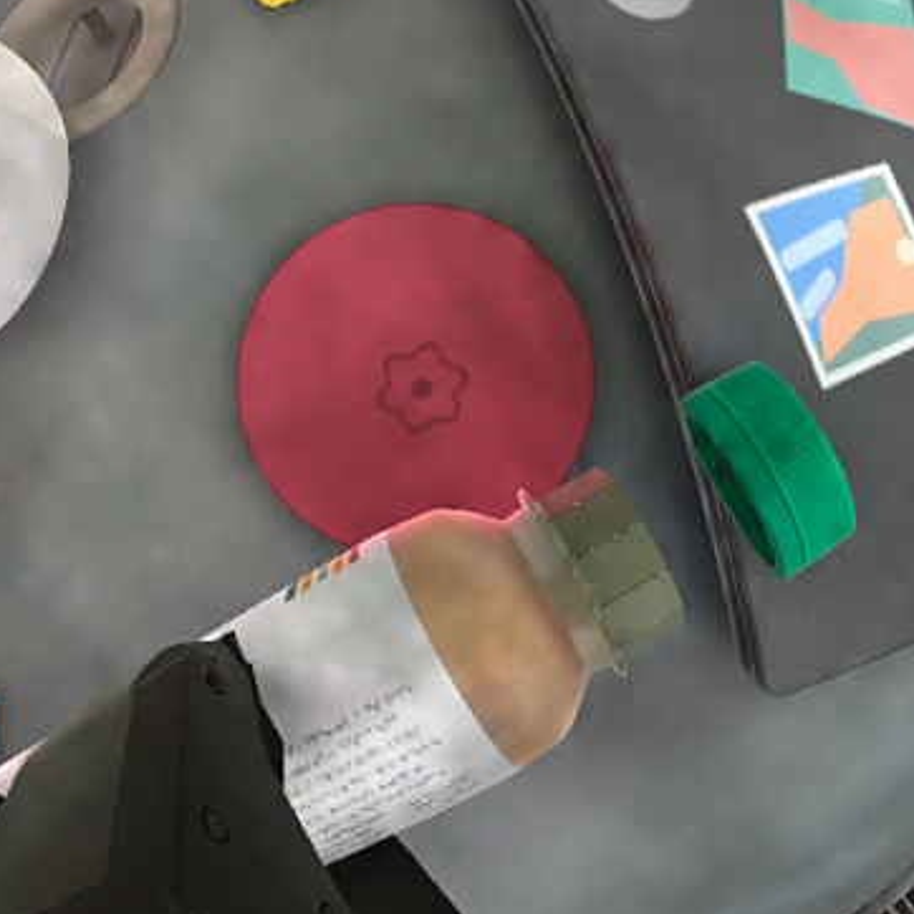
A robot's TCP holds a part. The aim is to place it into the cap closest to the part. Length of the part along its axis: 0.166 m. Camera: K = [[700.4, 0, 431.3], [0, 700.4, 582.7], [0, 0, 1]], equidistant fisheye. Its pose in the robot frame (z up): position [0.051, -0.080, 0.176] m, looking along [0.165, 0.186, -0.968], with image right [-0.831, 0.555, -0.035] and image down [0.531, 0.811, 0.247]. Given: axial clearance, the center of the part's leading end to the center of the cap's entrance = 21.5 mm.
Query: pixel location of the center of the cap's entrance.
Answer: x=730, y=490

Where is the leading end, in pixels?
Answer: x=638, y=546

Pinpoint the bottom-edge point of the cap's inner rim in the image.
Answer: x=773, y=567

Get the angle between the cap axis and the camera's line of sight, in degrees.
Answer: 82

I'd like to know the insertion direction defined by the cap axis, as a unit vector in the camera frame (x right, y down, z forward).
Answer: [0.82, -0.49, -0.29]

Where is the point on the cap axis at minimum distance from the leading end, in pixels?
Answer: x=638, y=545

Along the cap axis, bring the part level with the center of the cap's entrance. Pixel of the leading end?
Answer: x=733, y=489

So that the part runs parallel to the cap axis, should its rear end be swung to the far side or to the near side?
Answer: Far side

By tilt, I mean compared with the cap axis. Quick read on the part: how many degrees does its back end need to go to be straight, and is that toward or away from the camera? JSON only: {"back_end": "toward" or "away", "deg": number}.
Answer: {"back_end": "away", "deg": 10}

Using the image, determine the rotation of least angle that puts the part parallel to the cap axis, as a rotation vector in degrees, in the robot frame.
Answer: [0, 10, 3]

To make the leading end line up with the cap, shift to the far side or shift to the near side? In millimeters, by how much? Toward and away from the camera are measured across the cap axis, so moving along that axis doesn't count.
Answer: Hard to tell from this view: somewhere between 0.0 mm and 16.0 mm to the far side. I'd look again from closer, or from another side.
